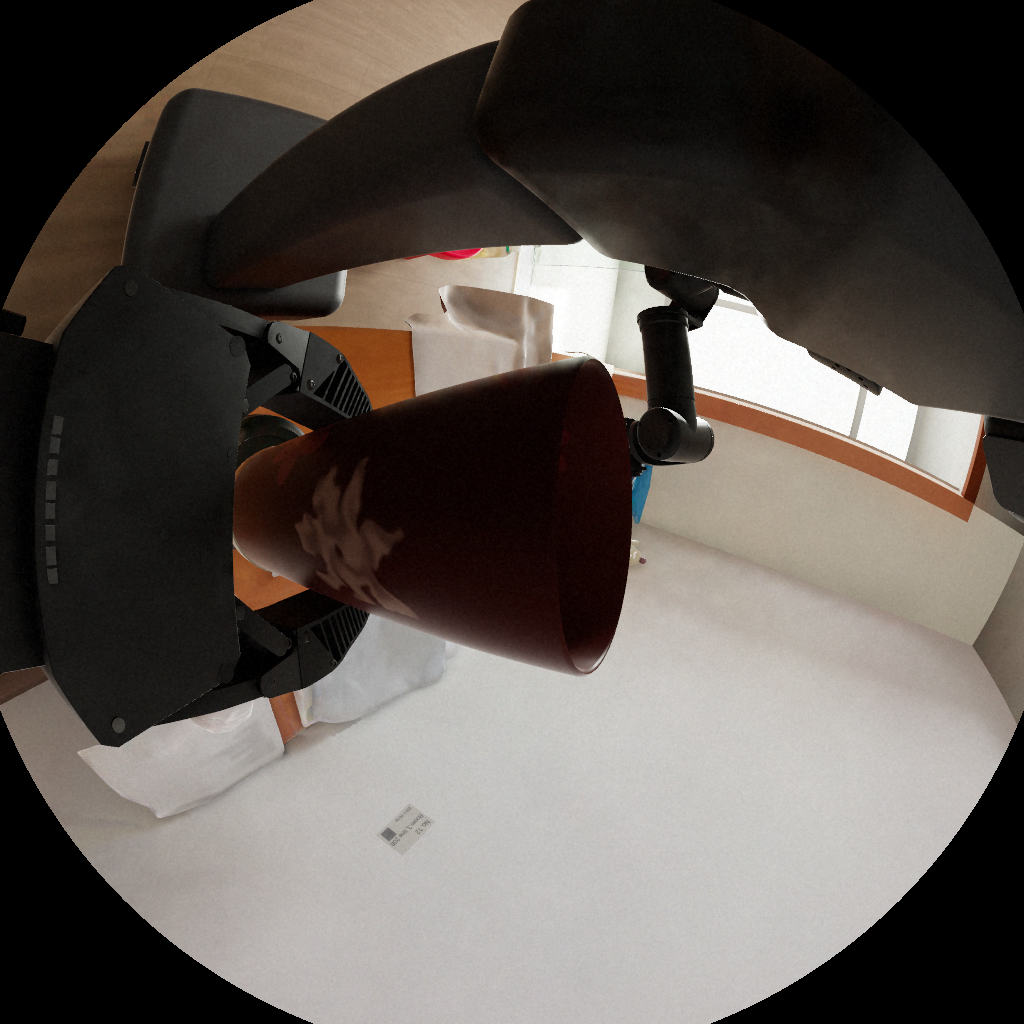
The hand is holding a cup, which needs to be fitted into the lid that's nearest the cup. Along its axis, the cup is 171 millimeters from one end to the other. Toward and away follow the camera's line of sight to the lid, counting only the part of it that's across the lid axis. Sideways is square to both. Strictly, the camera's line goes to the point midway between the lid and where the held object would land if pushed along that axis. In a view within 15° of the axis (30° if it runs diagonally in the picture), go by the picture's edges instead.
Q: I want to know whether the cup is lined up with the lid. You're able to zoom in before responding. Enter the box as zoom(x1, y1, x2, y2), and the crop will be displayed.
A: zoom(60, 300, 670, 910)
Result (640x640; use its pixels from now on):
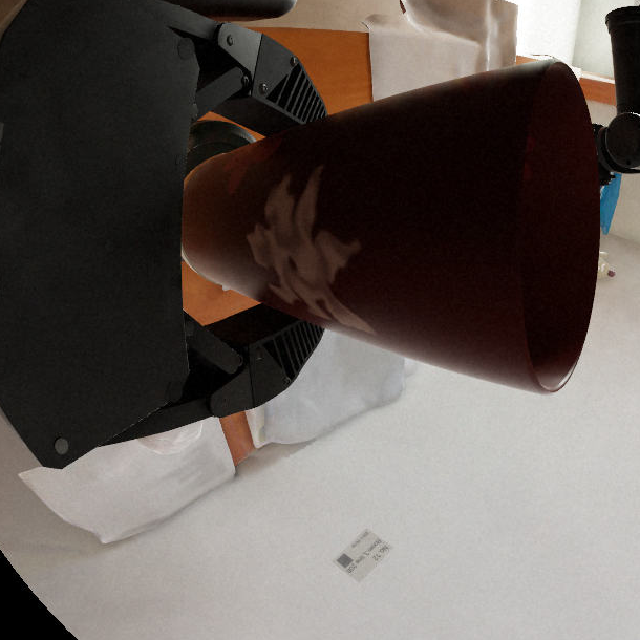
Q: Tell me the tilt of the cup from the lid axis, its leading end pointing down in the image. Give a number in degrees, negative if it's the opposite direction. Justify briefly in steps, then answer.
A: Leading end at [226, 219]
50 mm back along its center line: [279, 220]
If it were straight, that would be at [276, 254]
The difference has a component of 29.9 px up in the image
At about 2.33 px/mm, that's 29.9 / 2.33 = 12.8 mm
Its tail end leans asin(12.8 / 50) = 15° that way, so its leading end points down in the image
So: +15
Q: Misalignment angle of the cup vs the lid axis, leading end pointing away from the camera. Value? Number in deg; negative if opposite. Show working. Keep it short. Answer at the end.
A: Leading end at [226, 219]
50 mm back along its center line: [279, 220]
If it were straight, that would be at [276, 254]
The difference has a component of 12.4 px towards the camera
At about 1.78 px/mm, that's 12.4 / 1.78 = 7.0 mm
Its tail end leans asin(7.0 / 50) = 8° that way, so its leading end points away from the camera
So: +8
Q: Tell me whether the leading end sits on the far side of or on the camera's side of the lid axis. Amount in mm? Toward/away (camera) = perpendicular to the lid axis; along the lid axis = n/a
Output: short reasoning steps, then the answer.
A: Leading end at [226, 219], lid at [216, 198]
Gap along the axis ≈ 38.9 mm
Pushed straight in, it lands at [199, 199]
Its miss has a component of 13.4 px towards the camera
Scale that way ≈ 1.41 px/mm
Offset = 13.4 / 1.41 = 9.5 mm
So: Camera's side, 9.5 mm
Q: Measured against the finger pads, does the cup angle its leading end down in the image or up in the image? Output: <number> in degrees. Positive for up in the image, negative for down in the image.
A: 0
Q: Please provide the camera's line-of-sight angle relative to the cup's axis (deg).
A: 27°
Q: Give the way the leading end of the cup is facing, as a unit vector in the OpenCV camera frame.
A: [-0.89, -0.02, 0.45]
